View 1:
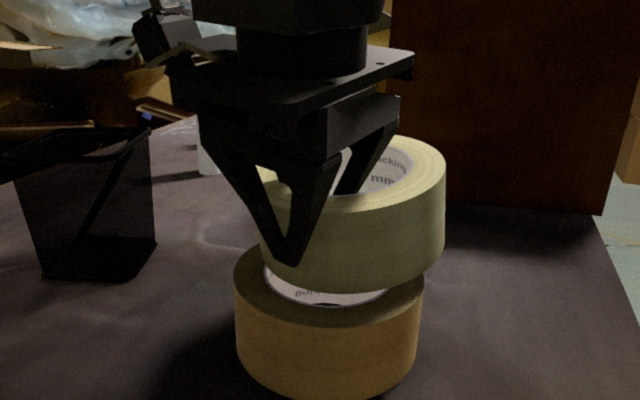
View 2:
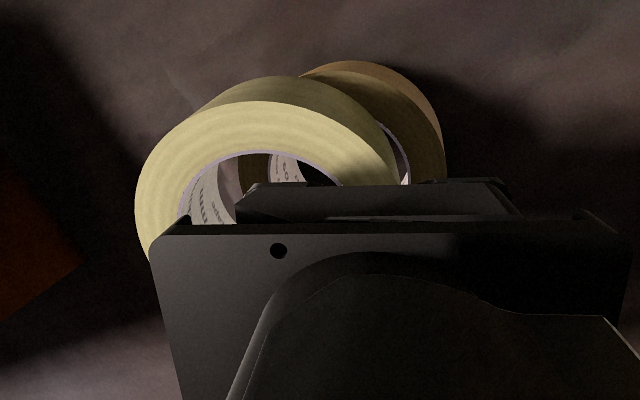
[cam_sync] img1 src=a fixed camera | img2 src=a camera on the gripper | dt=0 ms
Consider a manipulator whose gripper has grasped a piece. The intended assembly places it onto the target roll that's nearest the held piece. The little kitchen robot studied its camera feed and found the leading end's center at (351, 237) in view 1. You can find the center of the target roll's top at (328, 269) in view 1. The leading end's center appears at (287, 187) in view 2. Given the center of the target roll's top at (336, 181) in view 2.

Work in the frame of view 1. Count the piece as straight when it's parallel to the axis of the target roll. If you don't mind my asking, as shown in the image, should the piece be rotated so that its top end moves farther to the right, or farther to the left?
Its top end should move 7° farther to the right.

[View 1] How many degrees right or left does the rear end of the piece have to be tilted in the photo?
7° right.

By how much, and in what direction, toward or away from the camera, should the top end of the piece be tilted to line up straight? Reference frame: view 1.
5° away from the camera

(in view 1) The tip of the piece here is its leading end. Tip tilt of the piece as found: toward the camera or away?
As found, the tip is tilted 5° away from the camera.

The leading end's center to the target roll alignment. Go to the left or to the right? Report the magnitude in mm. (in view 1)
left, 12.8 mm

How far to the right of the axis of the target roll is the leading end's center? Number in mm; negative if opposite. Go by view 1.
12.8

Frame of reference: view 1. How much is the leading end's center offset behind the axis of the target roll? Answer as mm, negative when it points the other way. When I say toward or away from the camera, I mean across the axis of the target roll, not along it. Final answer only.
19.1

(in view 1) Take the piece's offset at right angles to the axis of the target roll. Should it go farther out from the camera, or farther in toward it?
Farther in toward the camera, 19.1 mm.
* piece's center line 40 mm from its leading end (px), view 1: (346, 178)
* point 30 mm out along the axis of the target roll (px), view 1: (330, 223)
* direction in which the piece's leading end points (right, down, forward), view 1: [0.10, 0.89, 0.45]
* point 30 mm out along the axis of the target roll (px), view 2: (324, 204)
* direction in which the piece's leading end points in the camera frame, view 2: [0.08, -0.46, 0.89]
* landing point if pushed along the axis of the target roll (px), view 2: (294, 179)
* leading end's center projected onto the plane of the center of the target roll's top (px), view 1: (350, 255)

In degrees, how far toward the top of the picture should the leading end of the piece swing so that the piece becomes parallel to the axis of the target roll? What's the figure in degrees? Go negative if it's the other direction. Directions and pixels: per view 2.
-3

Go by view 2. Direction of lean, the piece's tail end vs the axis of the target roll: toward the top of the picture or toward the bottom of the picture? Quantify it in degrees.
down, 3°
